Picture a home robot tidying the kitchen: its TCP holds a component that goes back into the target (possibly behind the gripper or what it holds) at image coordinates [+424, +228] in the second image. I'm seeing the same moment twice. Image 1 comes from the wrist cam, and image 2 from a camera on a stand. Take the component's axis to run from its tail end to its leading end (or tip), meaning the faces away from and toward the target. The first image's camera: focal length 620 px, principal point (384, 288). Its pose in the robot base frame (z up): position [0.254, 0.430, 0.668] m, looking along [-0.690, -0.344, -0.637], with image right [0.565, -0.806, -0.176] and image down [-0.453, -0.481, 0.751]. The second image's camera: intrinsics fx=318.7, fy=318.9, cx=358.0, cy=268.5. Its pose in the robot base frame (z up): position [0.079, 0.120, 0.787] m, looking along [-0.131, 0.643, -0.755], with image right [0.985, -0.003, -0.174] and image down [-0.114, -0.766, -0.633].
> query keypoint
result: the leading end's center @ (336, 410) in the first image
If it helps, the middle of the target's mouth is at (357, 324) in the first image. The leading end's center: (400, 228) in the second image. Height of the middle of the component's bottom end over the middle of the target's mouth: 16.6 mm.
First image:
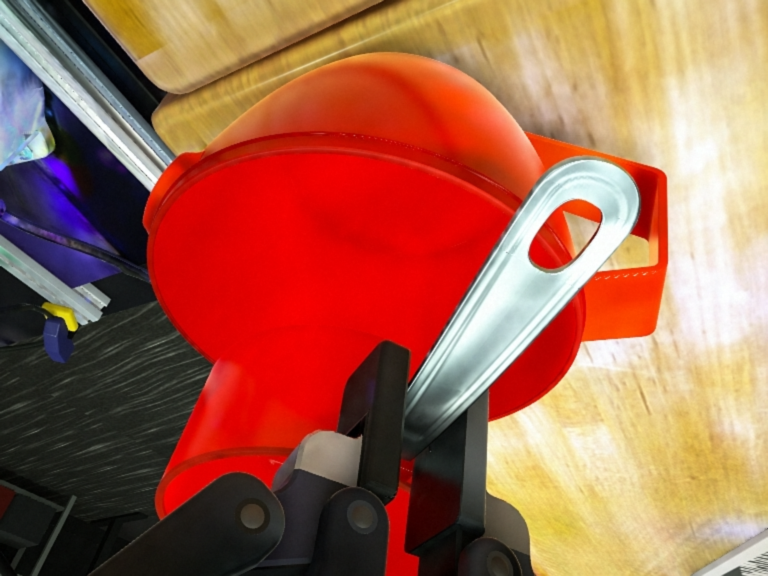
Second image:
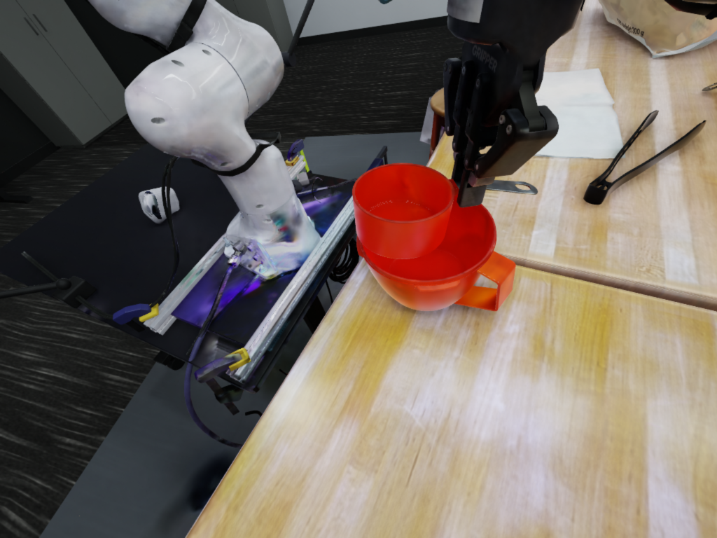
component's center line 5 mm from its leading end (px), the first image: (333, 423)
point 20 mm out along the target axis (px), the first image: (344, 377)
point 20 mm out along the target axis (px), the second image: (424, 213)
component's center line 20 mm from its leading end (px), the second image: (401, 211)
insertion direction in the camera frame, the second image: [0.17, 0.63, 0.75]
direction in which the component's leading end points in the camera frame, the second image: [0.05, 0.66, 0.75]
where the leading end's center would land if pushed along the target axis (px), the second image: (401, 240)
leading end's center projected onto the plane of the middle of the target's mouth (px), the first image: (347, 369)
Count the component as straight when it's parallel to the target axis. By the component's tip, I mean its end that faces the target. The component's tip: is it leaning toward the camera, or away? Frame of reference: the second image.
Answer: toward
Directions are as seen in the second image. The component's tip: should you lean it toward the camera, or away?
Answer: away
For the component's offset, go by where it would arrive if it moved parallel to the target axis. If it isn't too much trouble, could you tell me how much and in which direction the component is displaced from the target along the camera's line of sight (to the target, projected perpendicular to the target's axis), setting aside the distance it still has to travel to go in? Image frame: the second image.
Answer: 14 mm toward the camera
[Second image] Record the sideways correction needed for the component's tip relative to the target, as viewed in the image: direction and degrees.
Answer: Right, 7°
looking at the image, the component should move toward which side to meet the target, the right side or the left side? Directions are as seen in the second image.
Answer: the right side
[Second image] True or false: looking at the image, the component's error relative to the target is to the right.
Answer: False
